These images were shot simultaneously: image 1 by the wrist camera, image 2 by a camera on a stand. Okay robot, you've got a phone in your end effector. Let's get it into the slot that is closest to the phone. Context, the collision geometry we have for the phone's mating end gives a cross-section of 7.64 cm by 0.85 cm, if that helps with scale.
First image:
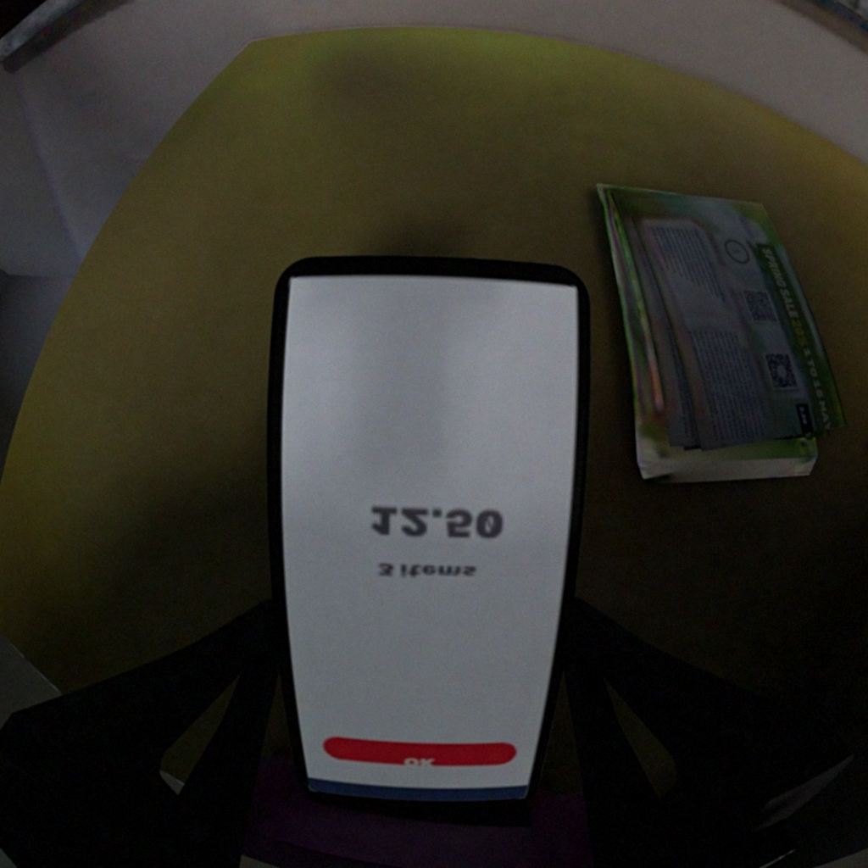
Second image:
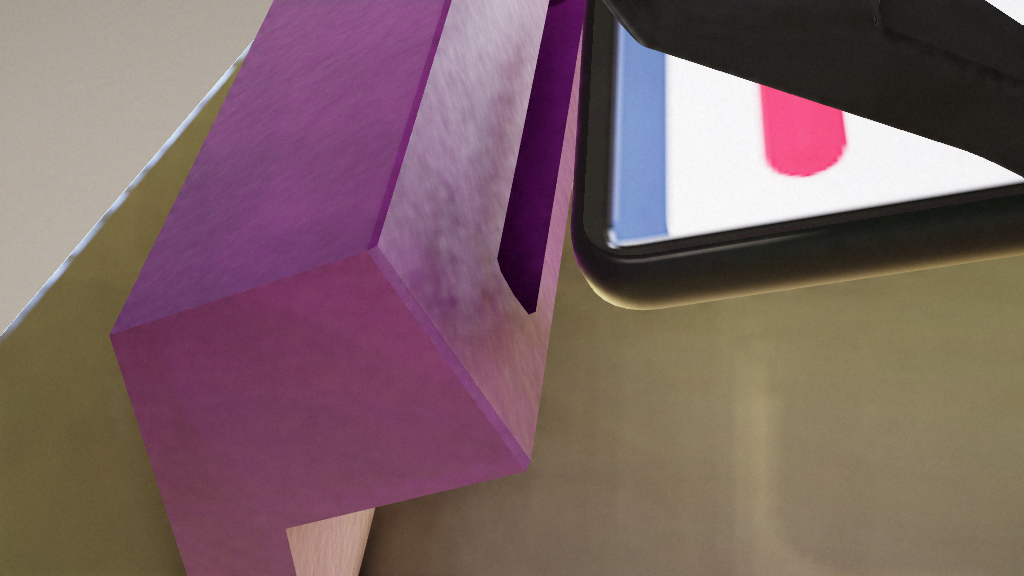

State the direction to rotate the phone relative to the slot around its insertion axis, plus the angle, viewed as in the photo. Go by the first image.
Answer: clockwise, 6°

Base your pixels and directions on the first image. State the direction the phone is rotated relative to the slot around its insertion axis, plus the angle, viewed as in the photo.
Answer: counterclockwise, 6°

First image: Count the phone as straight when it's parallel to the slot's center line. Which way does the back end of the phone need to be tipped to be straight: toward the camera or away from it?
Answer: The back end needs to be tipped toward the camera.
